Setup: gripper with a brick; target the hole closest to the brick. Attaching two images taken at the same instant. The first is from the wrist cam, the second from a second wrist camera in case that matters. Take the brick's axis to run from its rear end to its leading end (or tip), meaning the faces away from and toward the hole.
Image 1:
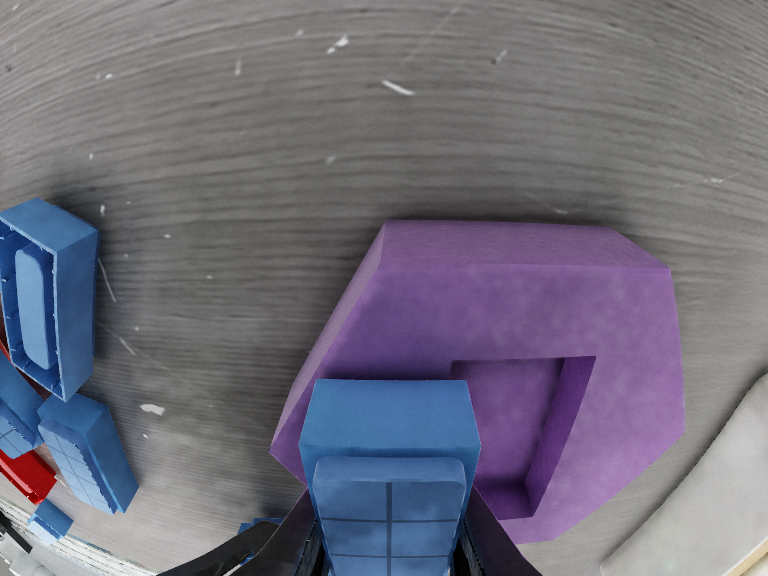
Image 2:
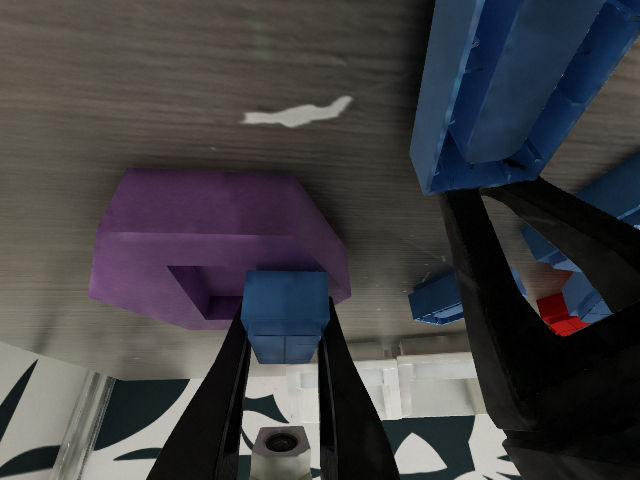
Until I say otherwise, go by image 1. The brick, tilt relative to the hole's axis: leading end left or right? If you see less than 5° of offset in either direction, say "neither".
neither

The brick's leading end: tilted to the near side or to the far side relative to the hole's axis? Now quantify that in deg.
1° to the far side

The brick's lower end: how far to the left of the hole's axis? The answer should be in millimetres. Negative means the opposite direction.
29.6

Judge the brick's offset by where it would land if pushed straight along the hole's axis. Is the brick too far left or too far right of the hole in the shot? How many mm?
Left, 29.6 mm
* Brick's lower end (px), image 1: [390, 474]
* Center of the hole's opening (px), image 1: [503, 458]
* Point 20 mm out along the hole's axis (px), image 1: [517, 522]
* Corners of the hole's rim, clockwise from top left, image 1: [451, 360], [596, 355], [533, 516], [430, 523]
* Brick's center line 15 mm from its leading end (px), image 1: [389, 522]
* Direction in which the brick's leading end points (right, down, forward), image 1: [0.03, -0.41, 0.91]
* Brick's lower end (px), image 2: [286, 300]
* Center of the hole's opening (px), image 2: [226, 298]
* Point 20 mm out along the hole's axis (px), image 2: [219, 340]
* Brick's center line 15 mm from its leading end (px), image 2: [285, 331]
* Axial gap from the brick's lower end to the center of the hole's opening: 2.3 mm
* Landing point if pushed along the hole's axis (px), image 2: [286, 295]
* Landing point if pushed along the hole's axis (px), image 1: [390, 468]
